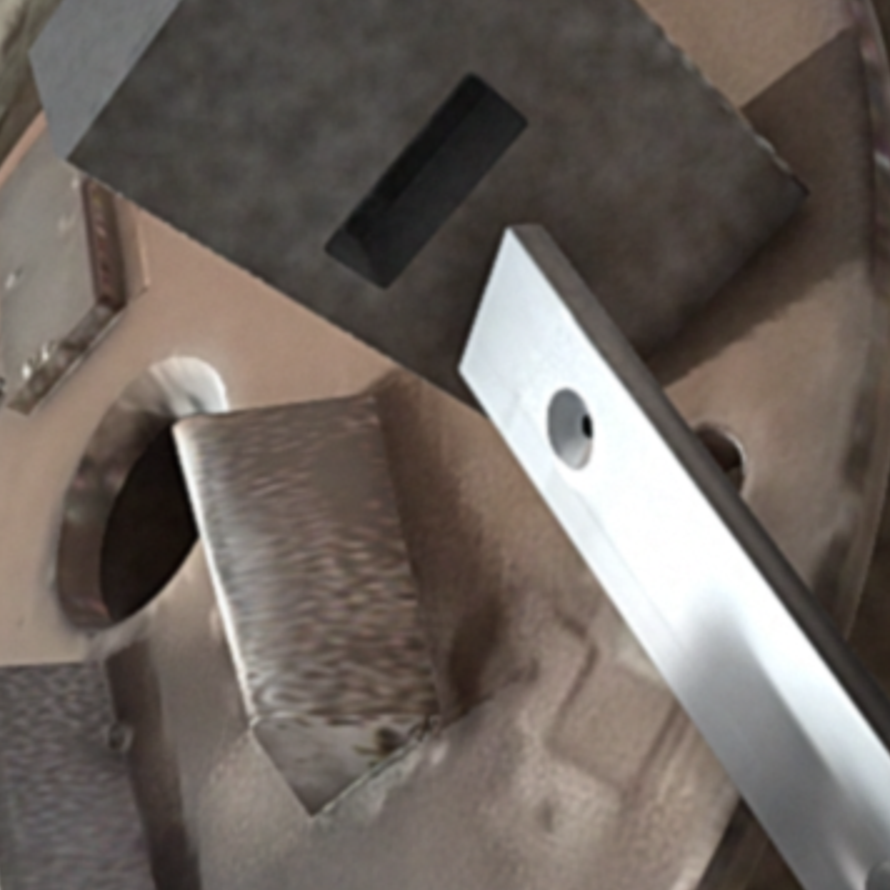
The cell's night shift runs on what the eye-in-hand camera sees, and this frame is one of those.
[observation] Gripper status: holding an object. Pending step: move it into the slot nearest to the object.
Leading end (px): (497,298)
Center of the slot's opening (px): (425,186)
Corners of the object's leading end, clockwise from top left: (506,223), (541,221), (488,365), (456,369)
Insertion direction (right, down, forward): [-0.40, -0.73, 0.56]
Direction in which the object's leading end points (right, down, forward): [-0.52, -0.78, 0.34]
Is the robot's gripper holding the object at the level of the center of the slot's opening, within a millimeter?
No
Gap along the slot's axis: 12.4 mm
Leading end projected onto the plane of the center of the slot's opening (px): (464,242)
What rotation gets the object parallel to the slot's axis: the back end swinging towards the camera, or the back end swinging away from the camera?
Towards
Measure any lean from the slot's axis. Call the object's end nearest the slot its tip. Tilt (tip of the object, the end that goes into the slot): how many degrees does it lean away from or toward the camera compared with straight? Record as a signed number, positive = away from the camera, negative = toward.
-14°
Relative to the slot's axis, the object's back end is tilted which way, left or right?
Right
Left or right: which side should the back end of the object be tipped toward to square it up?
Left
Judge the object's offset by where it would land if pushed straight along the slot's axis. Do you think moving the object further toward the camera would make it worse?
No
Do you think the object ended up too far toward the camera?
No
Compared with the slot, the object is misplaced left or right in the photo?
Right
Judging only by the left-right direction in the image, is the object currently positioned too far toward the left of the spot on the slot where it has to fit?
No
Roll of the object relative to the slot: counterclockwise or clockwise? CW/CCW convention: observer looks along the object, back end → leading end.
Counterclockwise
